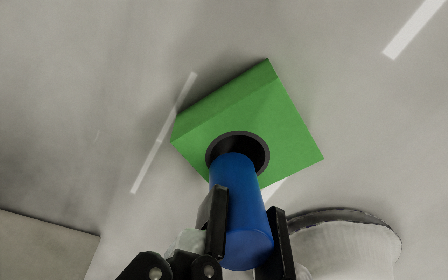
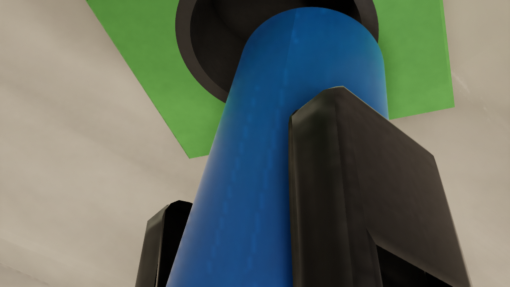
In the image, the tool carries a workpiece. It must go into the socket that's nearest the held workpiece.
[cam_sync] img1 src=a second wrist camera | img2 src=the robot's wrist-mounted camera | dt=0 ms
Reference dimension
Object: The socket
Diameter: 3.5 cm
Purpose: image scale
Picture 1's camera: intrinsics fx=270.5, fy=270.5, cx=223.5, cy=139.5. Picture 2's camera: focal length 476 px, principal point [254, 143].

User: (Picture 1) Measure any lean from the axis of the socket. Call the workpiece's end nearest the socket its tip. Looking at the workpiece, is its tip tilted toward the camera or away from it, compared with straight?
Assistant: away
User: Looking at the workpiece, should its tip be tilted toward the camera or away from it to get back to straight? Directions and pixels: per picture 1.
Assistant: toward
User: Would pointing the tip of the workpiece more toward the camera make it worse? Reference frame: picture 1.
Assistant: No
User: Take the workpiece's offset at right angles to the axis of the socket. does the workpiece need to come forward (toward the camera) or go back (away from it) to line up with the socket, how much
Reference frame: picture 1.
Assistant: forward, 8.5 mm
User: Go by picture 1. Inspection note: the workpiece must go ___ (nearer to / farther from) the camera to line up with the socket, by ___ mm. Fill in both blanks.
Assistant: Nearer to, 8.5 mm
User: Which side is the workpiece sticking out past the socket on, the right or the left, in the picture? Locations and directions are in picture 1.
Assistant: left
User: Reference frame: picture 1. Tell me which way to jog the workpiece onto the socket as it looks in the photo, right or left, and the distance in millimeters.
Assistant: Right, 4.5 millimeters
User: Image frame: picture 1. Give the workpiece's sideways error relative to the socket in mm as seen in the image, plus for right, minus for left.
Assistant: -4.5 mm
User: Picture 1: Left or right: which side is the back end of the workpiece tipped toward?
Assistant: Right
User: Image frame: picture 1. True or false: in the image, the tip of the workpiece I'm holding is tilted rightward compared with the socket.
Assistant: False
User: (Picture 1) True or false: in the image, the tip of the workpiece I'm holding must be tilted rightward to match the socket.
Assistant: True
